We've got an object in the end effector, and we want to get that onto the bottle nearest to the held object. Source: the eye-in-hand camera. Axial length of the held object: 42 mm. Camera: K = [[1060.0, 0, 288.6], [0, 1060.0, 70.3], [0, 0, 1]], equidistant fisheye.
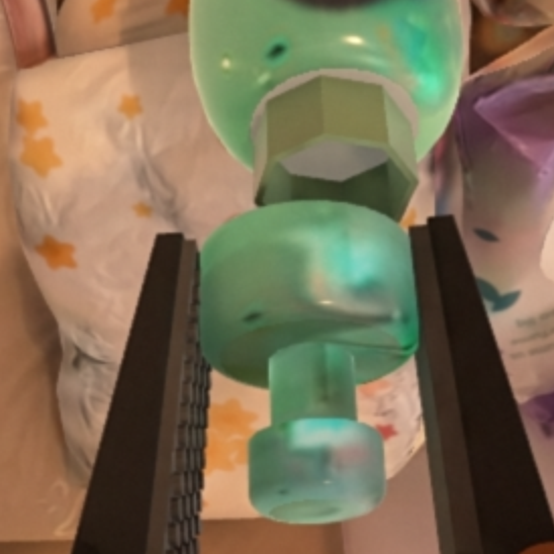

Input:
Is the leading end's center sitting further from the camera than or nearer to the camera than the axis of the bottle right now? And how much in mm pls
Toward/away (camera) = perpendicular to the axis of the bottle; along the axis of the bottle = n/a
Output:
nearer, 1 mm

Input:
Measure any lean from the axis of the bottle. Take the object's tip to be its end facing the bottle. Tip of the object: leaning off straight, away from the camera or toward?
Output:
Toward

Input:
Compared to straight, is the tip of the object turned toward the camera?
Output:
Yes
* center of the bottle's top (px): (336, 192)
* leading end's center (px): (306, 254)
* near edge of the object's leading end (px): (301, 198)
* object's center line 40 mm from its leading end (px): (317, 497)
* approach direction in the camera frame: [-0.02, -0.66, 0.76]
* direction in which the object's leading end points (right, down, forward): [-0.03, -0.78, 0.62]
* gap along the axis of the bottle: 14 mm
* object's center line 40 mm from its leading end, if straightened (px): (314, 479)
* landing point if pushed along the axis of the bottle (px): (303, 188)
